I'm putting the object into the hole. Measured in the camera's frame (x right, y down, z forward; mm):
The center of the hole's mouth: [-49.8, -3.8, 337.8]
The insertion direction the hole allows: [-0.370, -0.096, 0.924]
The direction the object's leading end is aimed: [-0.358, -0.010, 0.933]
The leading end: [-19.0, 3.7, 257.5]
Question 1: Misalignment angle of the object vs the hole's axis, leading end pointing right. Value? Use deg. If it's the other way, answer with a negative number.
+1
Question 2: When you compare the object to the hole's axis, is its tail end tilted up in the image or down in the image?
Up
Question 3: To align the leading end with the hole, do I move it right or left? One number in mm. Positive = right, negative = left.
+1
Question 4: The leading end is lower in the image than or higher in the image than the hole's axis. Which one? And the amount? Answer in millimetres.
Higher, 1 mm
